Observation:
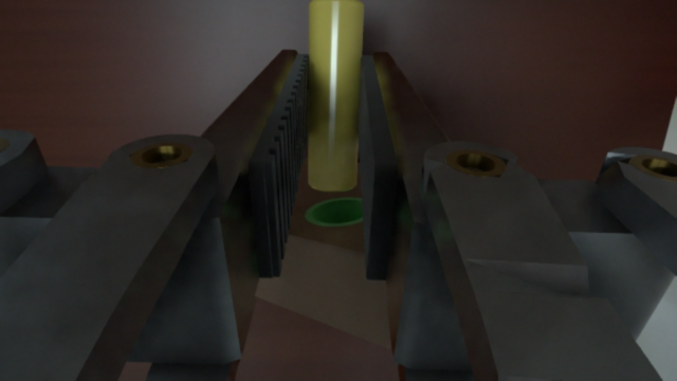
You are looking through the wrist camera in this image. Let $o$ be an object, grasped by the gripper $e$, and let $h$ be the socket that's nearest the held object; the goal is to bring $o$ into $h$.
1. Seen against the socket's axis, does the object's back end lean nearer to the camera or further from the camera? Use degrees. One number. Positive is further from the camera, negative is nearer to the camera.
2
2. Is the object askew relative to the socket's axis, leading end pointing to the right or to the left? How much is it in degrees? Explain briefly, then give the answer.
Leading end at x=332, y=189
30 mm back along its center line: x=334, y=83
If it were straight, that would be at x=319, y=83
The difference has a component of 15.2 px to the right
At about 3.75 px/mm, that's 15.2 / 3.75 = 4.1 mm
Its back end leans asin(4.1 / 30) = 8° that way, so its leading end points to the left
Answer: Left, 8 degrees
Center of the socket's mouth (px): x=340, y=210
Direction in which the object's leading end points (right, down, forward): [-0.03, 0.95, 0.31]
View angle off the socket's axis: 67 degrees
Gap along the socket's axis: 6.8 mm
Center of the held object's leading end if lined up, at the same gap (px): x=338, y=189
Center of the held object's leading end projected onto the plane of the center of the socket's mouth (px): x=334, y=211
